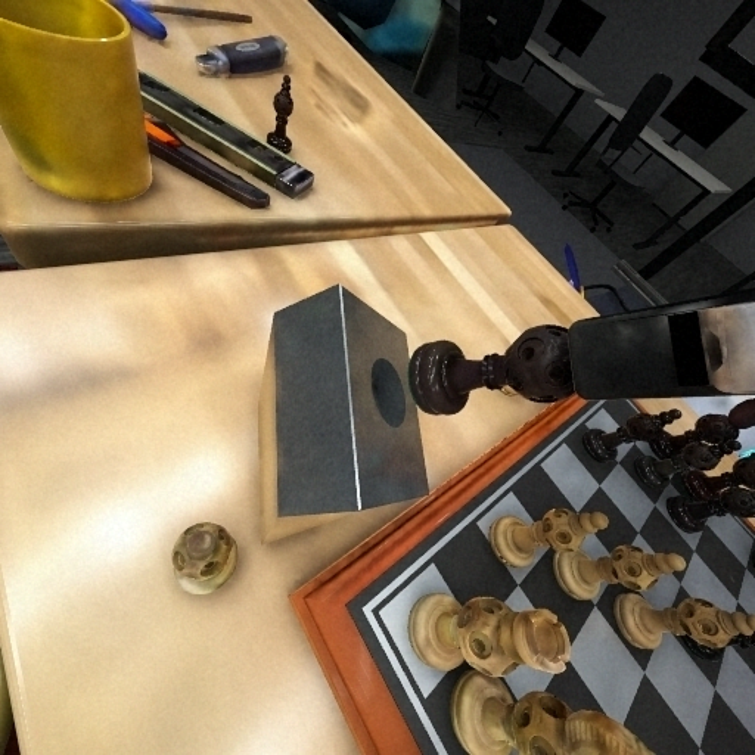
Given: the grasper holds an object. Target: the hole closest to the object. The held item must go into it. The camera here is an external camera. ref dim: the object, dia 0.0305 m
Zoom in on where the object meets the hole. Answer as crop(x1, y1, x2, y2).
crop(330, 230, 610, 510)
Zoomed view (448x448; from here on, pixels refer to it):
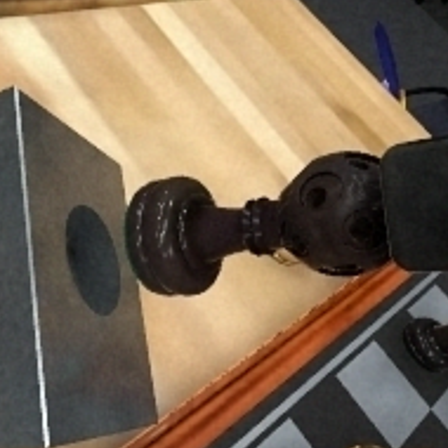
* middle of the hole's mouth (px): (95, 259)
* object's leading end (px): (159, 238)
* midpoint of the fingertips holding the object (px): (410, 201)
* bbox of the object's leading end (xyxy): [122, 182, 191, 295]
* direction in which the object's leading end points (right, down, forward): [-0.71, 0.10, 0.70]
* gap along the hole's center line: 18.6 mm
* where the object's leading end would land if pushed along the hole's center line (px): (96, 254)
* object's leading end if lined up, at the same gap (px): (158, 243)
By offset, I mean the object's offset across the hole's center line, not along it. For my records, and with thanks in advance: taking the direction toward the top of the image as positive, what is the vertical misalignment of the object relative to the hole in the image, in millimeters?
+1.2 mm
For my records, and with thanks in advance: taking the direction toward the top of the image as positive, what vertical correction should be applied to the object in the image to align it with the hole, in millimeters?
-1.2 mm
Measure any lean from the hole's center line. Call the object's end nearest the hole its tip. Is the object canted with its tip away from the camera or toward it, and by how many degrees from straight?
Tip away from the camera, 17.3°
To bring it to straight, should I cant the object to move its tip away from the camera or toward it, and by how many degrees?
Tip toward the camera, 17.3°
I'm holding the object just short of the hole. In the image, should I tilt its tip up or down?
Down
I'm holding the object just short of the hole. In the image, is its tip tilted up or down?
Up
